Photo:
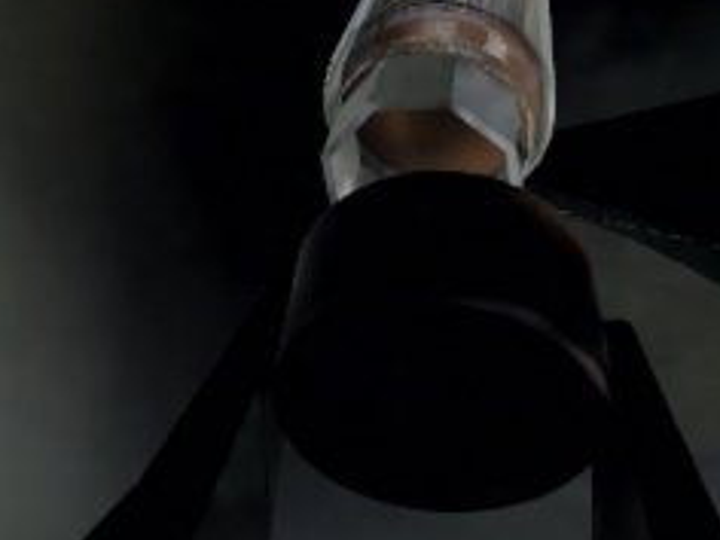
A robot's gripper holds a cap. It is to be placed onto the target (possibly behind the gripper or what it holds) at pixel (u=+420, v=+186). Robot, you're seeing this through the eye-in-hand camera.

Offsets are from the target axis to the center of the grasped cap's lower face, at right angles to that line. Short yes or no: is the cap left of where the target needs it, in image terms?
No
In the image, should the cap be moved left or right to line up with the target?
Left
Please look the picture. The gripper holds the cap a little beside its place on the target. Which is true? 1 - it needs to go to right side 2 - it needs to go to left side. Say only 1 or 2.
2
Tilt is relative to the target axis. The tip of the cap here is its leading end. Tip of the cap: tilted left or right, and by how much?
Left by 5.1°
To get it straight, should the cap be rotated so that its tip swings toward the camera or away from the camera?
Away from the camera
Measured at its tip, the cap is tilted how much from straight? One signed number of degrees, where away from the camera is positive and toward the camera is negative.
-5.7°
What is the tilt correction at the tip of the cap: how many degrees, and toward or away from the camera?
5.7° away from the camera
